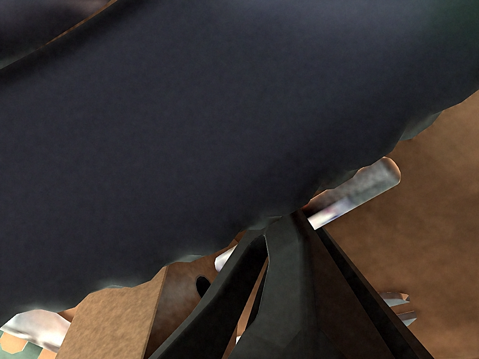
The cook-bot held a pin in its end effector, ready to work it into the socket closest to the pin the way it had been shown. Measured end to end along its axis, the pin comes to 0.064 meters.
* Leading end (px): (222, 267)
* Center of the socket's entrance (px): (204, 288)
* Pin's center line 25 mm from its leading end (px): (276, 236)
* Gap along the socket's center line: 6 mm
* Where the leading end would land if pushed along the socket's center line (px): (208, 274)
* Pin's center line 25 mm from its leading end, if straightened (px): (287, 235)
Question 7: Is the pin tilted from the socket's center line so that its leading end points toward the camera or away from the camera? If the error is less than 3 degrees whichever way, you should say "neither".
Away
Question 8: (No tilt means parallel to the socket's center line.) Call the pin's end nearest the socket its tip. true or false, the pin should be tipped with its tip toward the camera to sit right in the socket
true
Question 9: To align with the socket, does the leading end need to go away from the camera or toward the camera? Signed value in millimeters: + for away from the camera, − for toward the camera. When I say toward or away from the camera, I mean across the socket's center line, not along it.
-5
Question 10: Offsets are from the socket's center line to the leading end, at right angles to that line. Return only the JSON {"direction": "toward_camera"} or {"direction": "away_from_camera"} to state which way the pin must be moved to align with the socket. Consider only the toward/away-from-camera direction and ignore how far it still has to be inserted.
{"direction": "toward_camera"}
